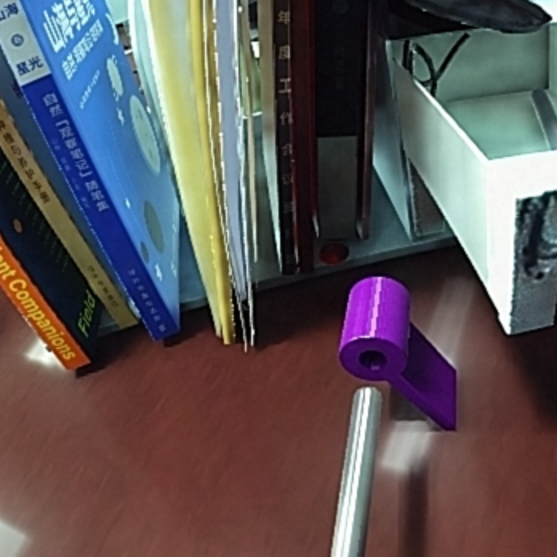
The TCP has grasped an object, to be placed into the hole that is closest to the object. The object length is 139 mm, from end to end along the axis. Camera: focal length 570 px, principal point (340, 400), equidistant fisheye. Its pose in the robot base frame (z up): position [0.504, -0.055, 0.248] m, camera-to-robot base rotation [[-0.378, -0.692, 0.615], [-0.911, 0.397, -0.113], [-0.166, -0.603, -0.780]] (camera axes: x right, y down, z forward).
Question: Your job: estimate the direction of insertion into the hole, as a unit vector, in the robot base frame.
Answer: [0.86, -0.50, 0.00]

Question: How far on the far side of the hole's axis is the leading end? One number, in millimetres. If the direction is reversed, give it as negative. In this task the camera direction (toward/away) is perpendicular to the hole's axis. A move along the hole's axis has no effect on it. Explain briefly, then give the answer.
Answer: Leading end at (368, 392), hole at (372, 360)
Gap along the axis ≈ 18.6 mm
Pushed straight in, it lands at (373, 353)
Its miss has a component of 7.0 px nearer to the camera
Scale that way ≈ 1.73 px/mm
Offset = 7.0 / 1.73 = 4.0 mm
So: -4.0

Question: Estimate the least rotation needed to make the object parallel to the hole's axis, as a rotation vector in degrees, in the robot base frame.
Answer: [-1, -2, -1]

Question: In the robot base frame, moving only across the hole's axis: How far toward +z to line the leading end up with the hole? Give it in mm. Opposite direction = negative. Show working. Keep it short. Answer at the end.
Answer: Move to the right ≈ 0.0 mm, along [-0.49, -0.85, -0.20]
Move further from the camera ≈ 4.0 mm, along [0.10, 0.18, -0.98]
z: 0.0 × -0.2 + 4.0 × -0.98 = -3.9 mm
So: -3.9

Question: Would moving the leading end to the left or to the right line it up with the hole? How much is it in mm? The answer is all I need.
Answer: 0.0 mm

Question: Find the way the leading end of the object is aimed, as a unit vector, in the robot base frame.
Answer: [0.87, -0.49, -0.03]
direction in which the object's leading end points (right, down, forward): [0.12, -0.78, 0.62]
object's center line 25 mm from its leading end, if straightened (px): (360, 451)
